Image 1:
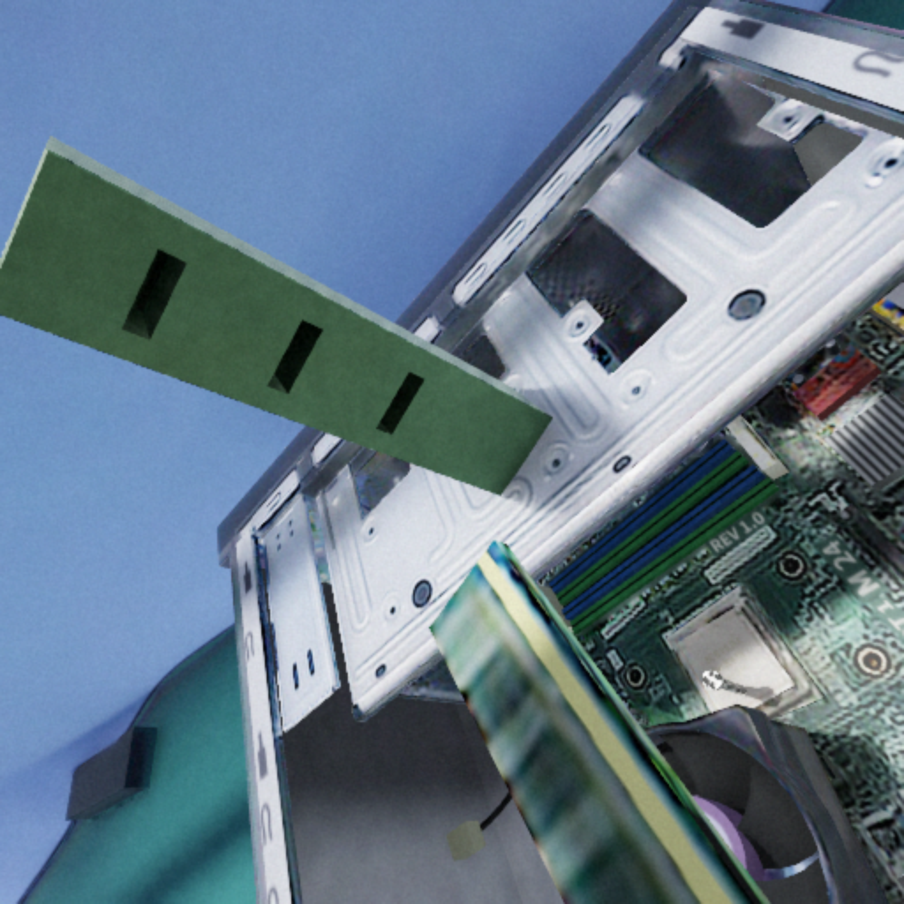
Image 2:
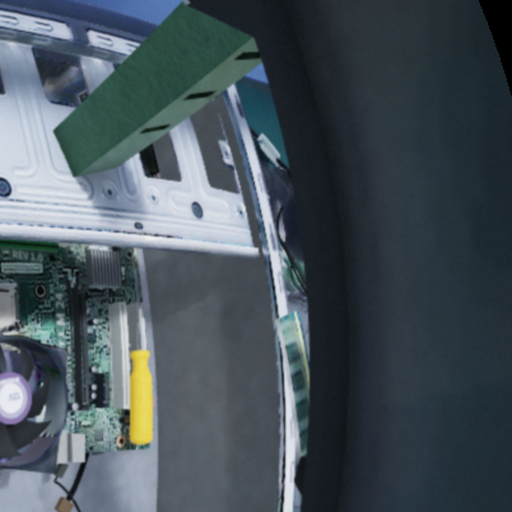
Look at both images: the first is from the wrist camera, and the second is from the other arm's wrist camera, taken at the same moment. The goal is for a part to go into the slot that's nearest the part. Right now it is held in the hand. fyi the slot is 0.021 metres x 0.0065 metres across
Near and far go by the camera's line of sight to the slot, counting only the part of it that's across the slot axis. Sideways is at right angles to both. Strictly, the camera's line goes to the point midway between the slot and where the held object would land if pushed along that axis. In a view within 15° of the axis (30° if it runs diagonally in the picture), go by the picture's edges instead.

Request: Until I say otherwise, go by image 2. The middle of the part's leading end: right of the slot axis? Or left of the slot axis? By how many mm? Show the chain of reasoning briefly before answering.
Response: Leading end at (286, 314), slot at (199, 95)
Gap along the axis ≈ 101.1 mm
Pushed straight in, it lands at (207, 91)
Its miss has a component of 8.5 px right
Scale that way ≈ 1.97 px/mm
Offset = 8.5 / 1.97 = 4.3 mm
=> right, 4.3 mm
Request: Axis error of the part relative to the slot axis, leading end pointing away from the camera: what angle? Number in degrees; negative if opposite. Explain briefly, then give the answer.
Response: If it were straight, the part would be seen about 97° from end-on
It's seen about 93° from end-on
Its tail end leans 97 - 93 = 4° toward the camera, so its leading end points away from the camera
=> 4
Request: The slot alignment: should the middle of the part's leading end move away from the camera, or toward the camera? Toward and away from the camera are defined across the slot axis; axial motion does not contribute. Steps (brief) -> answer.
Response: Image 2: leading end at (286, 314), slot at (199, 95)
Image 1: leading end at (466, 585), slot at (295, 357)
Let g be the gap along the axis, d the offset away from image 2's camera, and s the offset to the right in image 2
s ≈ 4.3 mm
In image 2 it looks 98.4 mm out along the axis: 0.98 g + 0.22 d = 98.4
In image 1 it looks -0.1 mm across the axis (right is positive): 0.99 d + 0.16 s = -0.1
Solving: g = 100.6 mm, d = -0.8 mm
=> away
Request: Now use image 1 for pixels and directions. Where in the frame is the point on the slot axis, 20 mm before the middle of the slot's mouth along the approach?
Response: (316, 386)
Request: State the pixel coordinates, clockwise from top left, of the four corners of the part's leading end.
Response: (493, 539), (506, 543), (441, 629), (428, 626)
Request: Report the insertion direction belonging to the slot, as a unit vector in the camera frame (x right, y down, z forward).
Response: [-0.47, -0.48, 0.74]
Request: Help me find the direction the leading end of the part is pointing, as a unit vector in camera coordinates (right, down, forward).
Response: [-0.40, -0.52, 0.76]
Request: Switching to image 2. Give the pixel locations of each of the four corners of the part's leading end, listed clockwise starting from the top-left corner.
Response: (274, 319), (294, 311), (298, 310), (279, 318)
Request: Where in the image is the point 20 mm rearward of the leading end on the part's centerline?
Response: (296, 361)
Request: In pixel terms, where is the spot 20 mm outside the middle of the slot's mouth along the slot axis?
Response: (218, 136)
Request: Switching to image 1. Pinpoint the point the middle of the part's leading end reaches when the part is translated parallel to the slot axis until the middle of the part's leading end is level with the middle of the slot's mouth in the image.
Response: (285, 346)
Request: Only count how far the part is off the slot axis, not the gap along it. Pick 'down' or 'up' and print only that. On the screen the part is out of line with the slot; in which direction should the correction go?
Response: down
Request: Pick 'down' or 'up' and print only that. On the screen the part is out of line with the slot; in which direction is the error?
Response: up
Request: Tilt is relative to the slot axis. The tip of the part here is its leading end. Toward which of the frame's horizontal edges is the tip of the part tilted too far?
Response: Toward the top edge
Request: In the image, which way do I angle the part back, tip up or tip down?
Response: Tip down
